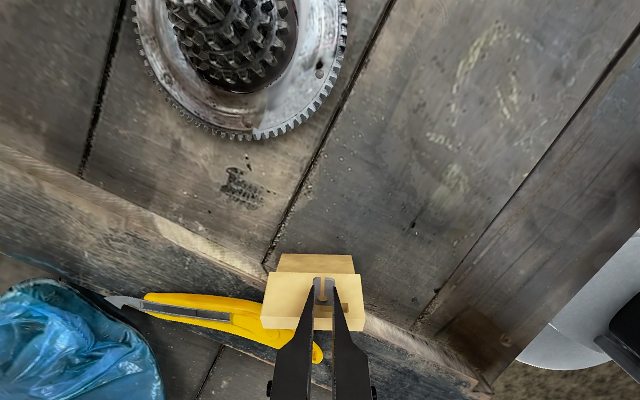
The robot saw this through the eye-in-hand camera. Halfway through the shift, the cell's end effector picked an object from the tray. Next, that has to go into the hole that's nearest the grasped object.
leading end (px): (323,304)
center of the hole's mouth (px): (334,307)
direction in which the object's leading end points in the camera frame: [0.00, 0.88, 0.48]
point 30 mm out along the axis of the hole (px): (337,273)
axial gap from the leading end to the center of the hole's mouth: 1.2 mm
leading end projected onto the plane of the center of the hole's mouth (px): (323,305)

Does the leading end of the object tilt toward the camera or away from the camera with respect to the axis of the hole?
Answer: toward

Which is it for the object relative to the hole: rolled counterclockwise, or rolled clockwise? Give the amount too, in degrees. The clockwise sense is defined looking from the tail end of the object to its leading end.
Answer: clockwise, 4°

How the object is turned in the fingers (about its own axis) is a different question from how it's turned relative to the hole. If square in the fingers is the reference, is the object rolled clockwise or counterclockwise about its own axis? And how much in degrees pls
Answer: clockwise, 3°

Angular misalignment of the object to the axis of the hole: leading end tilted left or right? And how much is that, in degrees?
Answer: right, 2°

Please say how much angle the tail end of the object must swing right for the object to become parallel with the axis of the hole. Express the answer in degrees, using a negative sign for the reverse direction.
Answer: 2
